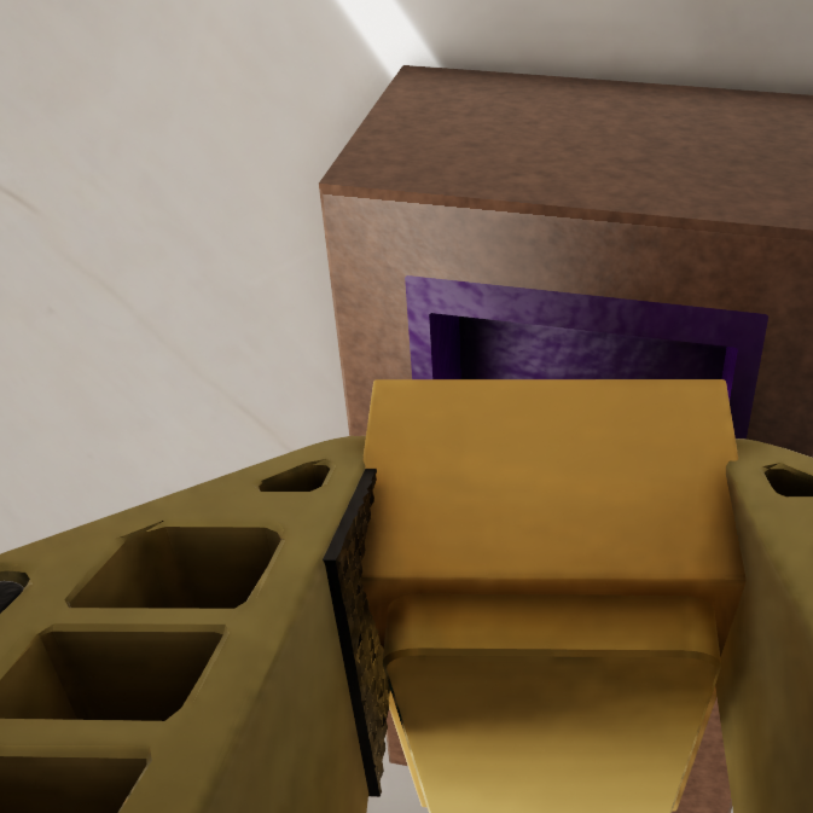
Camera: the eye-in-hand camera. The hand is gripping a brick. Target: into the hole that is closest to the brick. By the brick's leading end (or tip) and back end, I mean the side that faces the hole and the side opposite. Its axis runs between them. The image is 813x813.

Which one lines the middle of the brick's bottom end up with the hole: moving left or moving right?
Right
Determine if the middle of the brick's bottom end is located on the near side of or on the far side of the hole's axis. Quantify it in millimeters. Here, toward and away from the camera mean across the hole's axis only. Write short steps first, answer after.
Leading end at [547, 545], hole at [569, 530]
Gap along the axis ≈ 15.3 mm
Pushed straight in, it lands at [566, 450]
Its miss has a component of 76.8 px to the near side
Scale that way ≈ 5.35 px/mm
Offset = 76.8 / 5.35 = 14.4 mm
Answer: 14.4 mm to the near side
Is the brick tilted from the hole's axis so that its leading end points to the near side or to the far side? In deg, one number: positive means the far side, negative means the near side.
-12
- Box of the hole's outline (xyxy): [429, 312, 738, 700]
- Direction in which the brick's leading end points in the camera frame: [0.02, -0.73, 0.68]
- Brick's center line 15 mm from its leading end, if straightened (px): [525, 661]
